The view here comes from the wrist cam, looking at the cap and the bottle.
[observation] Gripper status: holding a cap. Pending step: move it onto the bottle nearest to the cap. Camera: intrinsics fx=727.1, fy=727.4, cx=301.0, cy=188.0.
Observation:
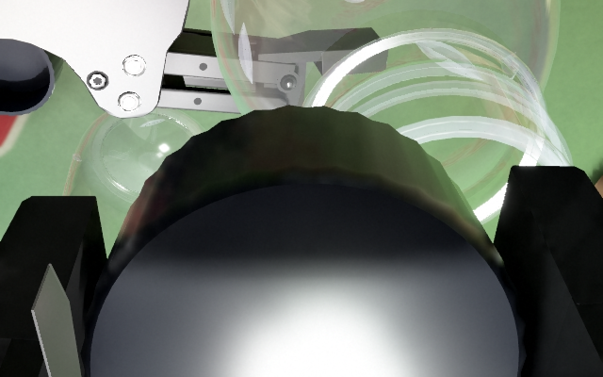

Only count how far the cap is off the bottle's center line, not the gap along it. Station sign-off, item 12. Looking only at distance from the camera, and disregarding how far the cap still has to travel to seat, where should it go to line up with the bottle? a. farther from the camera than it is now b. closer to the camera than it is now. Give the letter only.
a

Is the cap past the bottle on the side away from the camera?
No

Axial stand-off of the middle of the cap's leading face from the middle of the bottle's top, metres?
0.008 m

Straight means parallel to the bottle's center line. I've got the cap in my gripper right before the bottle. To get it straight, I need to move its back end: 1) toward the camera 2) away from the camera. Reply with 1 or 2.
2

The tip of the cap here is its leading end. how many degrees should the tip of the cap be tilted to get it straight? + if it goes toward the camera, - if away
+13°

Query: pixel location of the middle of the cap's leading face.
[299, 278]

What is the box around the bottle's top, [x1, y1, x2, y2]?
[312, 123, 585, 332]

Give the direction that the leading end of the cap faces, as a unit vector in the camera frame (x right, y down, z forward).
[-0.04, -0.39, 0.92]

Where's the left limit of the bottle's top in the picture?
[312, 264]

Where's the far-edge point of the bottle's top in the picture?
[457, 331]

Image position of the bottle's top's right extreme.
[586, 215]

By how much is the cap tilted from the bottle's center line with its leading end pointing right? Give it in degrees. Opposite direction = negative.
-2

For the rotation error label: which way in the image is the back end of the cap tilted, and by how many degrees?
Right, 2°

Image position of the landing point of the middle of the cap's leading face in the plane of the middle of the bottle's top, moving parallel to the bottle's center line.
[297, 234]

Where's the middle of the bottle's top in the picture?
[447, 239]

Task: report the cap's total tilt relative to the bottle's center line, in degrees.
13°
